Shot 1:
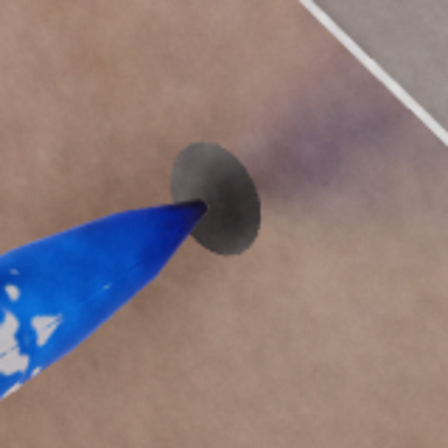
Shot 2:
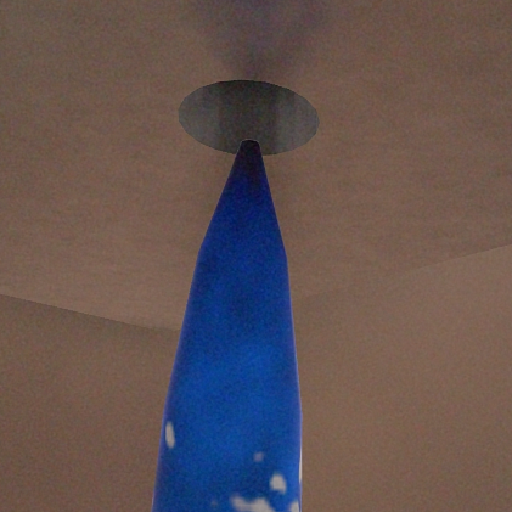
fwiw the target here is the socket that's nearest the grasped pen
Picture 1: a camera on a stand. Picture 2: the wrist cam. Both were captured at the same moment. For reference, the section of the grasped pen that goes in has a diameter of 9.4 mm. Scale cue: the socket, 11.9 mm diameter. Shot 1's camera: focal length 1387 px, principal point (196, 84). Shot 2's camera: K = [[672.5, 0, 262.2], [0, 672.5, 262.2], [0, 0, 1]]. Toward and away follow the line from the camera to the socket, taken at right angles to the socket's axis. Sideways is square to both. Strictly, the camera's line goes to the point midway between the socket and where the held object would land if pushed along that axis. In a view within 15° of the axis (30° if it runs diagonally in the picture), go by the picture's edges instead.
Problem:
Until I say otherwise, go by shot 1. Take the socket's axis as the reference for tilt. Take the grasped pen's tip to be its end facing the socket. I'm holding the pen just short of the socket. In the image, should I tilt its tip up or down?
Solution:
Down
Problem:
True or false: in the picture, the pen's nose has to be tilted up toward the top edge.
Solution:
False
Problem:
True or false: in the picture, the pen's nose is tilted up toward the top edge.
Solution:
True
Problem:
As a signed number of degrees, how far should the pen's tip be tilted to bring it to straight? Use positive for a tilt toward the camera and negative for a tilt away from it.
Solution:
-2°
